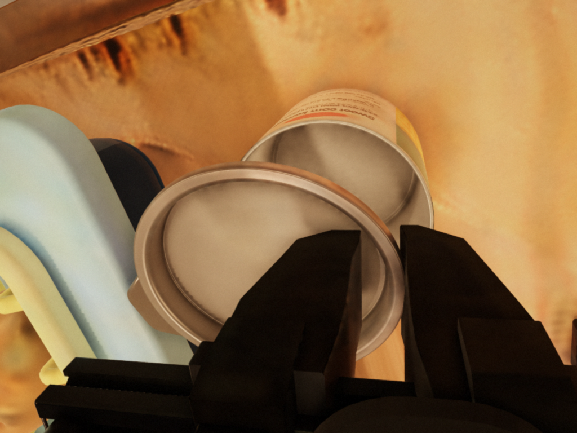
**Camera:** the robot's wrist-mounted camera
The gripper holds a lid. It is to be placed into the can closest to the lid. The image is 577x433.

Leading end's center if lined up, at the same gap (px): (311, 268)
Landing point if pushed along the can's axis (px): (293, 218)
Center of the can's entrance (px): (325, 223)
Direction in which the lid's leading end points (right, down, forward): [0.18, -0.57, 0.80]
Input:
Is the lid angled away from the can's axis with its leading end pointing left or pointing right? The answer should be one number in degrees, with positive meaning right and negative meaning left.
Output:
-5
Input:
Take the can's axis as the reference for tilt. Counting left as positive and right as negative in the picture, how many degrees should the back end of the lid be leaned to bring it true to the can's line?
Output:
5°
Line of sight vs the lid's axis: 43°
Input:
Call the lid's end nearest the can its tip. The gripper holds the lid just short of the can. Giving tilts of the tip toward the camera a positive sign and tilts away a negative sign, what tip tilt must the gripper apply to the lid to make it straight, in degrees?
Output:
-10°
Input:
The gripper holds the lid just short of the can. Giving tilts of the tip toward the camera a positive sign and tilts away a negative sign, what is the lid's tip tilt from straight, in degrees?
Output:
+10°
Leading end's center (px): (272, 262)
